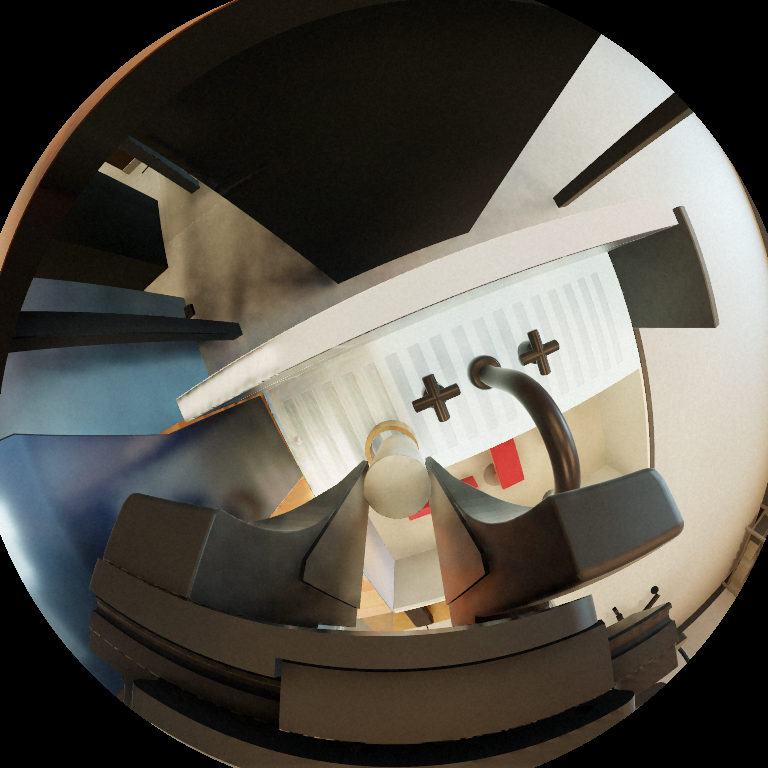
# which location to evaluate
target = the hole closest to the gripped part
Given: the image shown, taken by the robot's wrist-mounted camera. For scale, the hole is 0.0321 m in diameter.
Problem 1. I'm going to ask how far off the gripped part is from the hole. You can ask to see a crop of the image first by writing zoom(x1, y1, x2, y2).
zoom(300, 390, 480, 570)
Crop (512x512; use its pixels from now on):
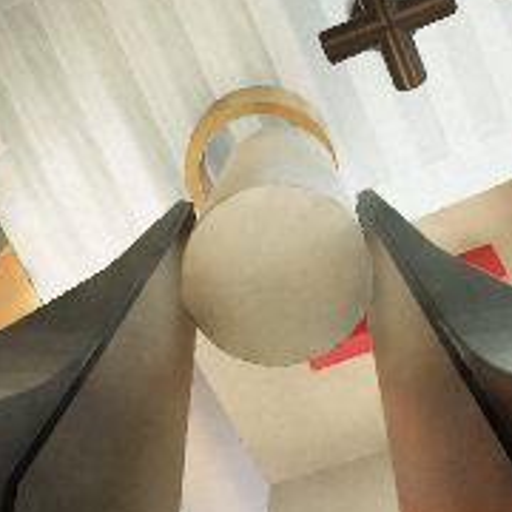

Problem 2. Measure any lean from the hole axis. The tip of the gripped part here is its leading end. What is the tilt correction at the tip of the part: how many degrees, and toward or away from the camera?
13° toward the camera

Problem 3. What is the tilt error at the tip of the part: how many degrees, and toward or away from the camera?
13° away from the camera

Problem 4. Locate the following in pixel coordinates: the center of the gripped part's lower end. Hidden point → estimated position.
[280, 182]

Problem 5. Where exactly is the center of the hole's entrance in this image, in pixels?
[261, 174]

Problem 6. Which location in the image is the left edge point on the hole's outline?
[198, 172]

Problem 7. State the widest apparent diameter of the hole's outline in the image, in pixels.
124 px

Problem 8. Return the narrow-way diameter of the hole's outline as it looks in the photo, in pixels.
114 px

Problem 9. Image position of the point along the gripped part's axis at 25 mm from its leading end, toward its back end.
[279, 200]

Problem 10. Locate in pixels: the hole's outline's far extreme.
[259, 230]

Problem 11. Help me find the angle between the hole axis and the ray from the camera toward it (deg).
22°

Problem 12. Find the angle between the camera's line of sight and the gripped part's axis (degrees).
10°

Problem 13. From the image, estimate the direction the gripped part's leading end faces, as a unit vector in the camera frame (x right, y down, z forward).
[0.05, 0.08, 1.00]

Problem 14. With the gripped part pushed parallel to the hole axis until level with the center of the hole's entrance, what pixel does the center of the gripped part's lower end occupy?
[280, 175]

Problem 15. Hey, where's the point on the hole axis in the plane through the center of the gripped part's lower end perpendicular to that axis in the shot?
[260, 180]

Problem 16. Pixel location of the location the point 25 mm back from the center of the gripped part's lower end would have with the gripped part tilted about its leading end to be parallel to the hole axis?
[280, 223]
